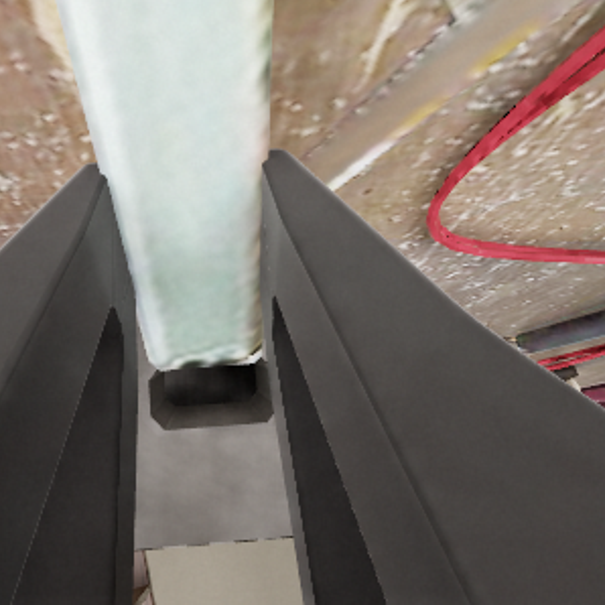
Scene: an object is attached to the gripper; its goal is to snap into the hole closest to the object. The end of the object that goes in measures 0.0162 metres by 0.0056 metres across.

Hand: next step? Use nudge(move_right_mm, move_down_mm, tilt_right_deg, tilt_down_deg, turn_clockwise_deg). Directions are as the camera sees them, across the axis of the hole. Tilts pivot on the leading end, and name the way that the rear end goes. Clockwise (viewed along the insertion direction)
nudge(1.3, 7.3, 4, 34, 0)
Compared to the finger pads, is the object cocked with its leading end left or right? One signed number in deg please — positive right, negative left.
0
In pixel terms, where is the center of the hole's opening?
[213, 393]
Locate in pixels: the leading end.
[205, 350]
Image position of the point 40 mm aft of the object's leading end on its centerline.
[179, 101]
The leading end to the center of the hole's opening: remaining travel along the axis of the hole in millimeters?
Hard to tell when looking along the axis: about 8 to 19 mm. A look from the side would settle it.
